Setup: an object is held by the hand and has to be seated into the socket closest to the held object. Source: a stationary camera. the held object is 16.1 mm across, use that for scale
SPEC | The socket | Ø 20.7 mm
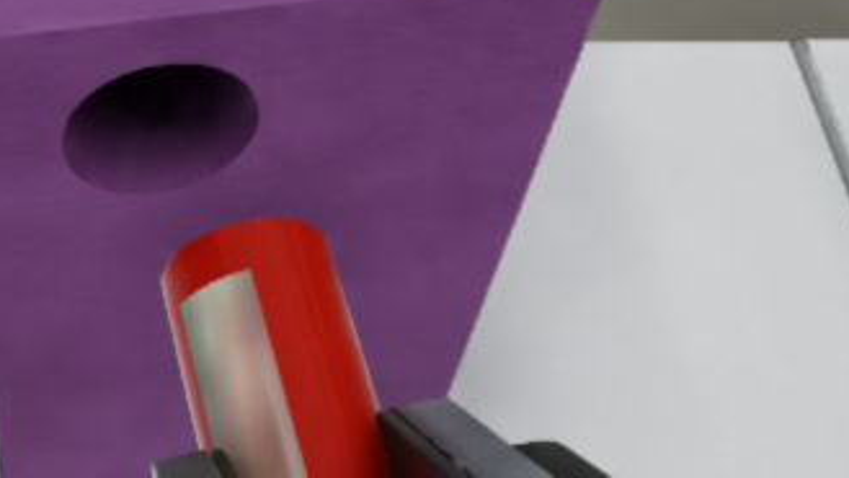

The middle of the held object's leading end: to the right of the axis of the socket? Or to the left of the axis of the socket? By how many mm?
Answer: right, 4.5 mm

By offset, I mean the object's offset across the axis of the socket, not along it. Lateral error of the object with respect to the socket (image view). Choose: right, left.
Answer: Right
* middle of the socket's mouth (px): (161,131)
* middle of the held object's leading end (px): (243,262)
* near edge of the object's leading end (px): (233,221)
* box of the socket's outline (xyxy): [62, 63, 259, 194]
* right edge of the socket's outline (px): (258,105)
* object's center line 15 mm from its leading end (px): (284,411)
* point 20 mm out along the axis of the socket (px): (203,297)
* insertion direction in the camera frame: [-0.20, -0.71, 0.68]
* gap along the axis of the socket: 17.1 mm
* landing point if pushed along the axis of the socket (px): (204,124)
